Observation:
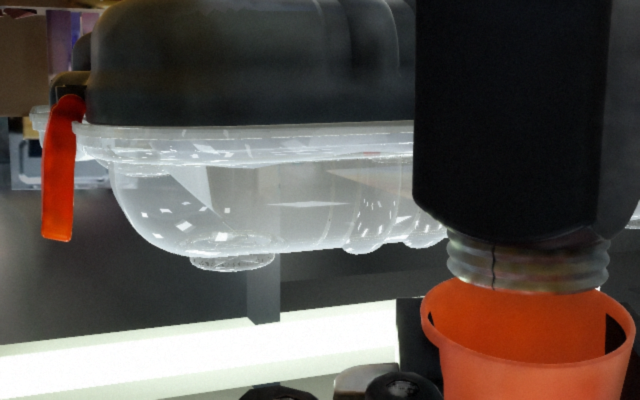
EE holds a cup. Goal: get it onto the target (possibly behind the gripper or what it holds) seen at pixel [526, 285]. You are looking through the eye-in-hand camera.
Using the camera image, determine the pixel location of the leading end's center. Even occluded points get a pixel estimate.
(524, 310)
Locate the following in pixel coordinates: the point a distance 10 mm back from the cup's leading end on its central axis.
(521, 355)
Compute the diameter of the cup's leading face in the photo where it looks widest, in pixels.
217
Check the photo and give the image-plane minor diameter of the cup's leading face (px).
92
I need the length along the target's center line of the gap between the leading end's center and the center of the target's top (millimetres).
4.0
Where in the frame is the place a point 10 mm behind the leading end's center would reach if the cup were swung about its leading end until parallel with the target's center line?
(522, 358)
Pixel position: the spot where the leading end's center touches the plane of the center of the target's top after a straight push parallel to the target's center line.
(525, 290)
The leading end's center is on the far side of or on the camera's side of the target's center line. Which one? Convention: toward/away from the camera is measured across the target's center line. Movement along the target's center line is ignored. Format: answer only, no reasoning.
camera's side
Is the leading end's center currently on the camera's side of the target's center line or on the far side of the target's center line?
camera's side
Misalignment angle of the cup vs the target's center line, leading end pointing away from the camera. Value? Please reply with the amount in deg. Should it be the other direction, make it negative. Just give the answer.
-8
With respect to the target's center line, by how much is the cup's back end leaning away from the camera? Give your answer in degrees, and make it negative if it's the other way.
8
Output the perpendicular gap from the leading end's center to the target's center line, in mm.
3.1
